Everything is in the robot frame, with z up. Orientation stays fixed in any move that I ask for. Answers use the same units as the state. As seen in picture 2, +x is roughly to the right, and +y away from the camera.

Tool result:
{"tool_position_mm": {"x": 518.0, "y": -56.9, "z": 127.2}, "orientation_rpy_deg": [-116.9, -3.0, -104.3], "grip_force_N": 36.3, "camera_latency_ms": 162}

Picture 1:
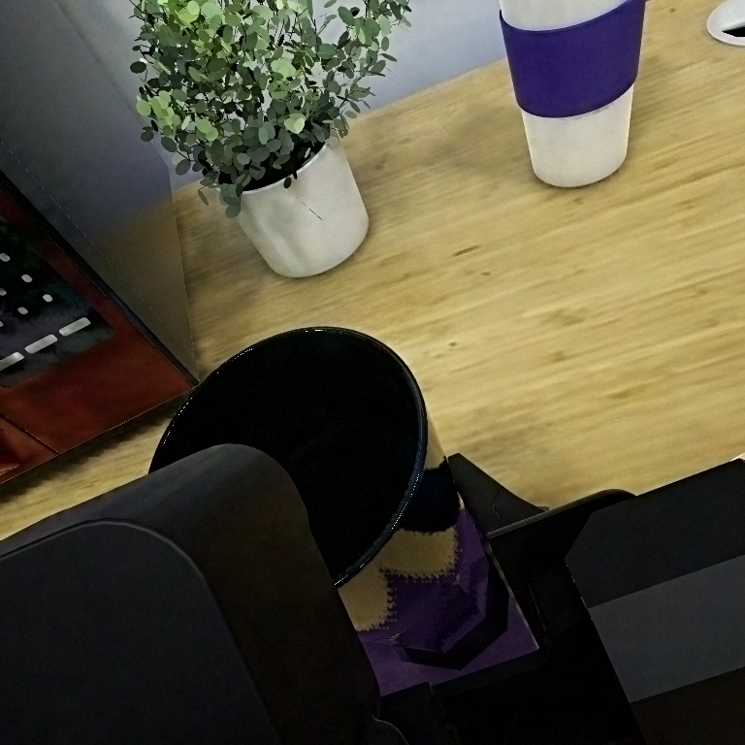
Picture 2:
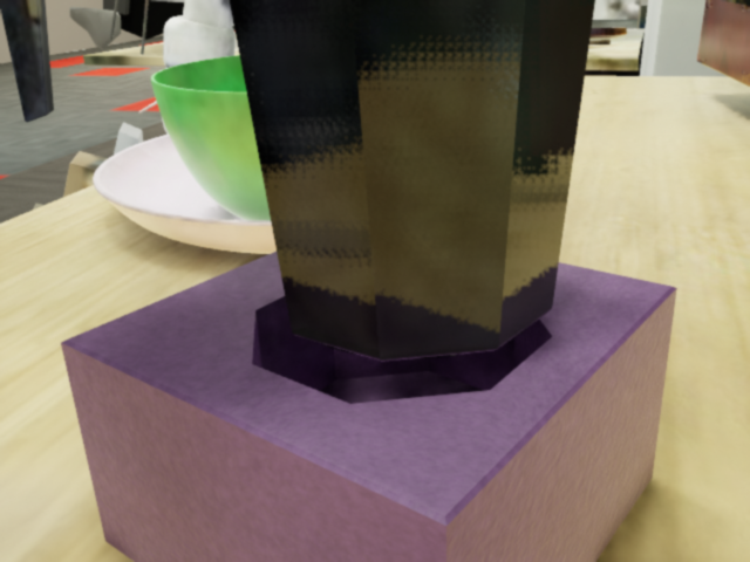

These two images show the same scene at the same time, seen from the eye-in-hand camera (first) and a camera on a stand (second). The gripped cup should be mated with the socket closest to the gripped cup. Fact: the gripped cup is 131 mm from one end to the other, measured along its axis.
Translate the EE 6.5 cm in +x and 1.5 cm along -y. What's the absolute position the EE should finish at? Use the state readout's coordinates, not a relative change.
{"x": 583.0, "y": -71.9, "z": 127.2}
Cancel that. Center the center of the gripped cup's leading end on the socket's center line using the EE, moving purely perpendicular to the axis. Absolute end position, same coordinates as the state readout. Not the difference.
{"x": 514.0, "y": -59.5, "z": 127.2}
